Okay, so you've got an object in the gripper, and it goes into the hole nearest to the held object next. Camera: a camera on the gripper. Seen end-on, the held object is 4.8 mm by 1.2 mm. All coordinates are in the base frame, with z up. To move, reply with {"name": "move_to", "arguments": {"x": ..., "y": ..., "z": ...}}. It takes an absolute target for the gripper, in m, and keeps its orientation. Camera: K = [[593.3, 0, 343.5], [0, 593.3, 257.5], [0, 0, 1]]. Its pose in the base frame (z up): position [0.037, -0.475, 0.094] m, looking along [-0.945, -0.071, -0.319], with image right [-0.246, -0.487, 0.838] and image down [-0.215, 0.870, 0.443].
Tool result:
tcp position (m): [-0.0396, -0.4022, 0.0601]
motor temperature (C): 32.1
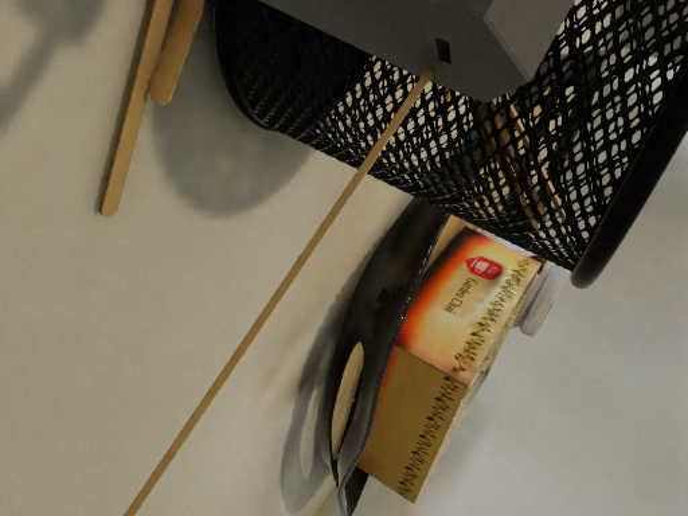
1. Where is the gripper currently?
[-0.0396, -0.4022, 0.0601]
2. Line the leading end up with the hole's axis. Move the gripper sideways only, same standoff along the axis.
{"name": "move_to", "arguments": {"x": -0.0349, "y": -0.4022, "z": 0.0620}}
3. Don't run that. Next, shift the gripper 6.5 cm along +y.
{"name": "move_to", "arguments": {"x": -0.0396, "y": -0.3372, "z": 0.0601}}
